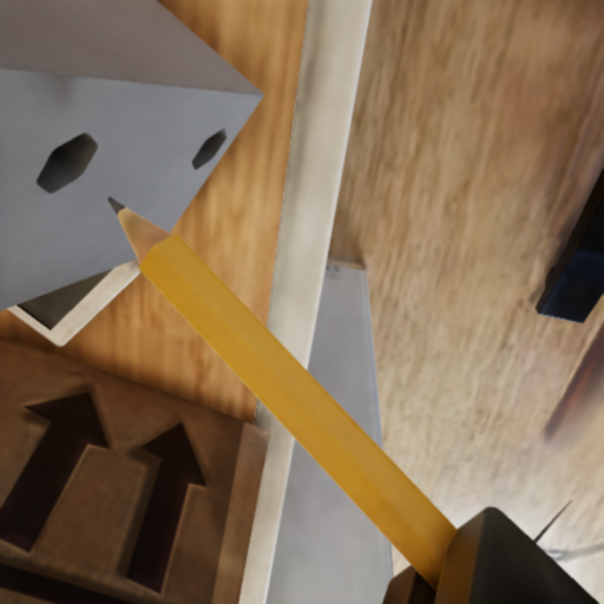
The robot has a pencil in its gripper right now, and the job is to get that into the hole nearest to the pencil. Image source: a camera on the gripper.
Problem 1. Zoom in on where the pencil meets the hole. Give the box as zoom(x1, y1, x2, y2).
zoom(10, 80, 350, 420)
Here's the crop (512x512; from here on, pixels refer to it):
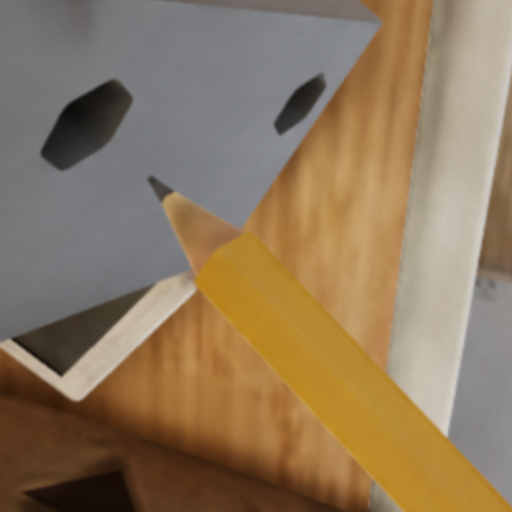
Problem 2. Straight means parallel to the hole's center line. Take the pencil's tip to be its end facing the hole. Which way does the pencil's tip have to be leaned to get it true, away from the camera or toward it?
Toward
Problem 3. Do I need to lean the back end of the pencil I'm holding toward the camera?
No.
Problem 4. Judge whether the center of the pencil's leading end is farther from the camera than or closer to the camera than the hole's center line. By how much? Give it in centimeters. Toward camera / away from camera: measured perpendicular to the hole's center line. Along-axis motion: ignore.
closer, 0.39 cm
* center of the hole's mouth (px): (88, 125)
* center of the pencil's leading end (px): (149, 177)
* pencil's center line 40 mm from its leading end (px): (429, 479)
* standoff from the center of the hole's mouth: 0.98 cm
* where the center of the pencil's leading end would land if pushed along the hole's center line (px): (75, 111)
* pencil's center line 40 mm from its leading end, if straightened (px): (456, 452)
